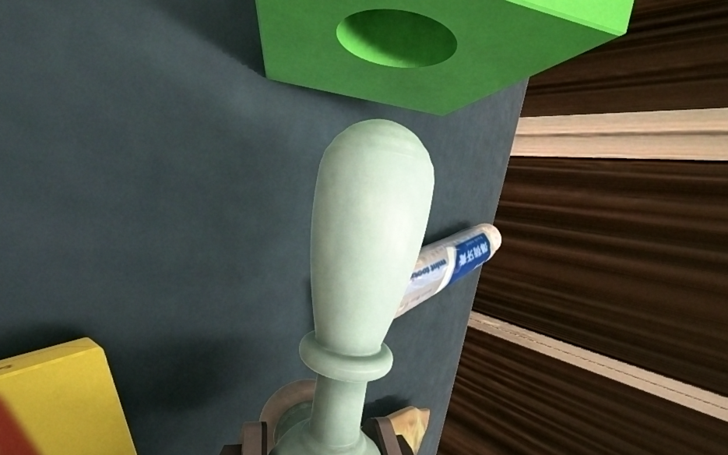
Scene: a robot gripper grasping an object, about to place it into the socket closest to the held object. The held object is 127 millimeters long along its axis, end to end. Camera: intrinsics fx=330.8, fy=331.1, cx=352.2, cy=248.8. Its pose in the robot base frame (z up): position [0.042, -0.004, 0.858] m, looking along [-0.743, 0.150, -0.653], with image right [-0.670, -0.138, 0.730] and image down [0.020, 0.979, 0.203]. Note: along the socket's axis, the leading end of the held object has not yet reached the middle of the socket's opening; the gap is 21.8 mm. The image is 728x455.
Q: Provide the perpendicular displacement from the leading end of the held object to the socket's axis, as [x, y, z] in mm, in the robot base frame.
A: [-3.5, 0.0, -3.3]
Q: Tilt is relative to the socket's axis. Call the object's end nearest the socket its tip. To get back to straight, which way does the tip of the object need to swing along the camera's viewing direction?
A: Toward the camera
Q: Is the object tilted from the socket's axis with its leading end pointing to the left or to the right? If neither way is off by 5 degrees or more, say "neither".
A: neither
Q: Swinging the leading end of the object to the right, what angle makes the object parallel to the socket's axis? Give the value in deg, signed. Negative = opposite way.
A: -1
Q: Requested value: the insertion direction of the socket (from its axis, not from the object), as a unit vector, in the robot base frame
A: [0.00, -1.00, 0.00]
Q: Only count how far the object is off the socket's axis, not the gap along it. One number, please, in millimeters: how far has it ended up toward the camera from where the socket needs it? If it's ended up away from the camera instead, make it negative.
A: +5 mm
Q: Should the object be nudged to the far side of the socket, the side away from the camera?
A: Yes
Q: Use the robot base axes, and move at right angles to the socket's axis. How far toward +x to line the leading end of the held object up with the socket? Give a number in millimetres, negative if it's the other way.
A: -4
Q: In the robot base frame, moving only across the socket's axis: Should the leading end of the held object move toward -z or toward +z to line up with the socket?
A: -z
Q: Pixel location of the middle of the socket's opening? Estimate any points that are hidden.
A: [396, 43]
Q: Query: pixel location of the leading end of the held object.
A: [385, 121]
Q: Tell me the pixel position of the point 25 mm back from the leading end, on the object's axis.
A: [370, 213]
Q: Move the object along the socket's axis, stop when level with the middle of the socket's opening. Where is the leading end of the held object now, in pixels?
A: [398, 34]
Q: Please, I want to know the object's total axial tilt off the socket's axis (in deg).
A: 3
